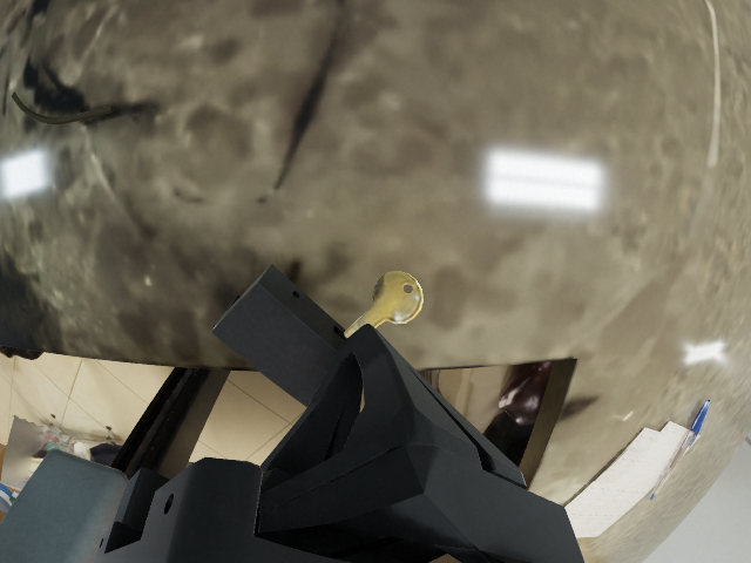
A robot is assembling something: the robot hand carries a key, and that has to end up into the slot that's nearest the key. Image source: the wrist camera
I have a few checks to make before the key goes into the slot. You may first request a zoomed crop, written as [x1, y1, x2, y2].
[310, 260, 450, 400]
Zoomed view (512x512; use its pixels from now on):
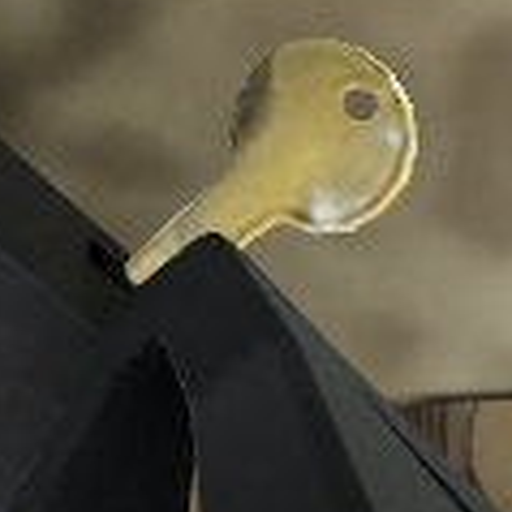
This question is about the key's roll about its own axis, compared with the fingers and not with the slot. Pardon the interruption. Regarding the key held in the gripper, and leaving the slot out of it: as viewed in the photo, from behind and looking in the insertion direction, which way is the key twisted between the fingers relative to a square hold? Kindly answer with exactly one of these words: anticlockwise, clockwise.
clockwise
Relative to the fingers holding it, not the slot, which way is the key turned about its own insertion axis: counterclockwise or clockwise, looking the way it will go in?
Clockwise
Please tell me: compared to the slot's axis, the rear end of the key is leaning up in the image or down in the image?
Up
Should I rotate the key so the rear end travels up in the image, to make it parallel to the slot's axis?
No
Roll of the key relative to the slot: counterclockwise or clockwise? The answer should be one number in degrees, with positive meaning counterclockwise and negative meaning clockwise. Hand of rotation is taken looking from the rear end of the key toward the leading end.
-19
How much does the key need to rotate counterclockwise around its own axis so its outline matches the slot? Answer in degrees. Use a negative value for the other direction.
19
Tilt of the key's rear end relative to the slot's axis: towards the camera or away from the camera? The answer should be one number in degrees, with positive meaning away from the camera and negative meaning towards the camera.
9
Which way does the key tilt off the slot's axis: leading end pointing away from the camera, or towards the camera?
Towards
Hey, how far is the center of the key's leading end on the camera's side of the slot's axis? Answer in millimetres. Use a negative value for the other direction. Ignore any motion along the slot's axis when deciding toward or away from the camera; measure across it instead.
5.2
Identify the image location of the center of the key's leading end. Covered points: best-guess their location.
(142, 291)
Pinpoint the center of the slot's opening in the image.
(137, 290)
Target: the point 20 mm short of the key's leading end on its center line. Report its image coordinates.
(281, 170)
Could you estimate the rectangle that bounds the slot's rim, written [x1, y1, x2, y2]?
[83, 237, 188, 341]
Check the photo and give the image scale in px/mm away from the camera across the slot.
5.2
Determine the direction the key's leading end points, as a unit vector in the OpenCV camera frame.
[-0.71, 0.65, 0.27]
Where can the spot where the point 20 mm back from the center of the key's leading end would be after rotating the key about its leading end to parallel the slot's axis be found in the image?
(284, 194)
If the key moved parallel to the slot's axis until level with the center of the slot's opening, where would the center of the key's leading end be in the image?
(116, 308)
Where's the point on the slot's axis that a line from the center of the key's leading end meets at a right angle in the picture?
(163, 272)
